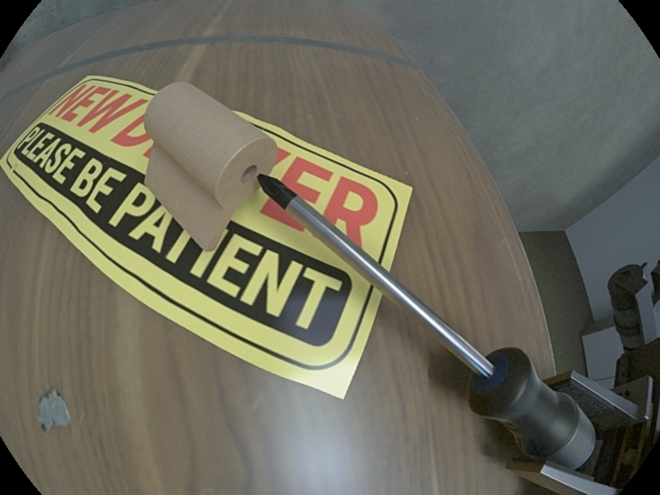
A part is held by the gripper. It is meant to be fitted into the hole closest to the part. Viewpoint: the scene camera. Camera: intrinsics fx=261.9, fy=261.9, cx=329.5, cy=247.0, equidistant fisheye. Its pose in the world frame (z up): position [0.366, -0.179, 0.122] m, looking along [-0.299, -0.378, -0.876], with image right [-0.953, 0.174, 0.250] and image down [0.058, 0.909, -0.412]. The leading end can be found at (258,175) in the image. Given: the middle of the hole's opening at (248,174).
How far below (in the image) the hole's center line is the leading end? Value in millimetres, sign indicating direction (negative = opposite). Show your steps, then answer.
Leading end at (258,175), hole at (248,174)
Gap along the axis ≈ 2.5 mm
Pushed straight in, it lands at (253,170)
Its miss has a component of 5.3 px up in the image
Scale that way ≈ 3.26 px/mm
Offset = 5.3 / 3.26 = 1.6 mm
Final answer: -1.6

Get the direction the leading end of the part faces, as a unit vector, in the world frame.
[0.68, -0.74, 0.05]

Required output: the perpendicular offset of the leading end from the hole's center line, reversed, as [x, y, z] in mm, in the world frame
[1.4, 1.2, -0.1]

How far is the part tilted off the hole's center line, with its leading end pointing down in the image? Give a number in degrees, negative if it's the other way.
-1

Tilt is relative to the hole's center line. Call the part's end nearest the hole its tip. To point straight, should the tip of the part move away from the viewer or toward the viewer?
away

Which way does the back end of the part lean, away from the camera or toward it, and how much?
Away from the camera, 3 degrees.

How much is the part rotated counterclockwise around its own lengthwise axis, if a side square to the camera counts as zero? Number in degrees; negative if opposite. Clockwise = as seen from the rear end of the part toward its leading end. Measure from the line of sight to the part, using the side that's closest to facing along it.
20
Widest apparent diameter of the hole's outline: 22 px
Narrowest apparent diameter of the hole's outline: 10 px
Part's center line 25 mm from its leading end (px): (320,227)
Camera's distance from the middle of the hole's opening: 8.2 cm
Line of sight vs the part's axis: 66 deg
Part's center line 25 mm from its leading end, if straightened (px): (321,225)
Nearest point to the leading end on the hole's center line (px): (254,178)
